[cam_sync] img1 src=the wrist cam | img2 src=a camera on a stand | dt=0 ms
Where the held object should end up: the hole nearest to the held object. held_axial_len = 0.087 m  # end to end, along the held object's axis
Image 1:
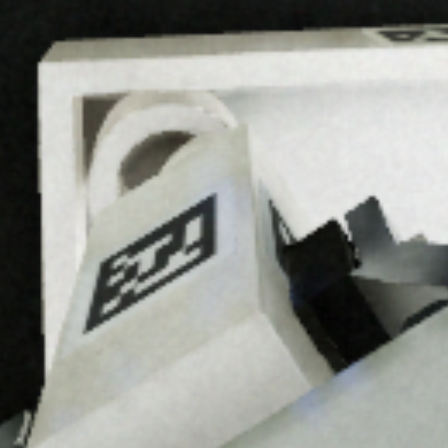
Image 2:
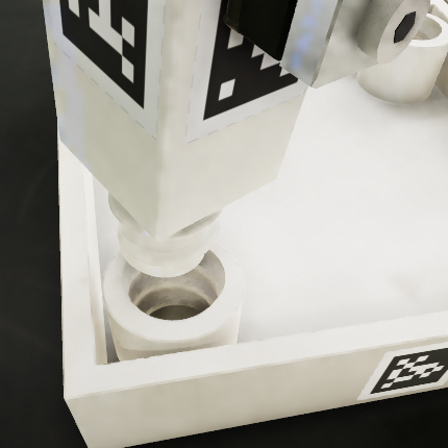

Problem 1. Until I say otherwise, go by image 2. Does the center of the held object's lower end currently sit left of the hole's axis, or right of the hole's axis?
Left
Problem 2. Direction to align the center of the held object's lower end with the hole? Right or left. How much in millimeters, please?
2 mm right
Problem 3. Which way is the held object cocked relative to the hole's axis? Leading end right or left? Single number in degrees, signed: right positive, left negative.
-6
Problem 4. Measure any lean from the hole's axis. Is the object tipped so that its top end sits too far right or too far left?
right
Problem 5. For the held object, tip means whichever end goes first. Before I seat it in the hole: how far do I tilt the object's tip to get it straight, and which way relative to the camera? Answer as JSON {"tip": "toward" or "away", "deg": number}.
{"tip": "toward", "deg": 3}
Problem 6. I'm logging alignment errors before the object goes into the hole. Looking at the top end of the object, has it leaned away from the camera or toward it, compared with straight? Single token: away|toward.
toward
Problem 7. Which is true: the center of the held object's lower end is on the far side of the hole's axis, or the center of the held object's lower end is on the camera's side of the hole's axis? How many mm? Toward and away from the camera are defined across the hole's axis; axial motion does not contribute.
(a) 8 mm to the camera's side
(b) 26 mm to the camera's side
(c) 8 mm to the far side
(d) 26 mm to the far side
c
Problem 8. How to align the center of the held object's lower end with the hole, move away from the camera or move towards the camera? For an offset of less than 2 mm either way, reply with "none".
Towards
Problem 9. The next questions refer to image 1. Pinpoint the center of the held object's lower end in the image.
[217, 182]
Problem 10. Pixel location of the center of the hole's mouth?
[177, 189]
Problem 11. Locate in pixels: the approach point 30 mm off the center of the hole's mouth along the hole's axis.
[180, 240]
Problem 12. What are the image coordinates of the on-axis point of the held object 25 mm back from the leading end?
[217, 240]
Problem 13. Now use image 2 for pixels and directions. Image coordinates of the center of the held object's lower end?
[162, 245]
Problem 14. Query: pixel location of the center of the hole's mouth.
[174, 277]
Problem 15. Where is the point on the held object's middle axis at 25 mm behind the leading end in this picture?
[171, 163]
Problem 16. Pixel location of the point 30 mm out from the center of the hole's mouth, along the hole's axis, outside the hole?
[169, 173]
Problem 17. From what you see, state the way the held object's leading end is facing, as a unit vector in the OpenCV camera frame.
[-0.18, 0.55, 0.82]
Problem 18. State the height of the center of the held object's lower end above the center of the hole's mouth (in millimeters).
3
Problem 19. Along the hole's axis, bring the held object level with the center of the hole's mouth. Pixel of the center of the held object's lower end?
[163, 253]
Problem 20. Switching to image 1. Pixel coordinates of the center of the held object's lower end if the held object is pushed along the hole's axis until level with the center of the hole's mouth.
[216, 178]
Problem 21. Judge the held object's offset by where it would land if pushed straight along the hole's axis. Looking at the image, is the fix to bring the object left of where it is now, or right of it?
The fix is to bring it left.
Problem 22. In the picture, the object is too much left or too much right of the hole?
Too much right
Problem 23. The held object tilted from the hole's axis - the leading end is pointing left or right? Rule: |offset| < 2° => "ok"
Right
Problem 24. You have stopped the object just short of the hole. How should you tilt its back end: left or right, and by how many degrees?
Right, 4°
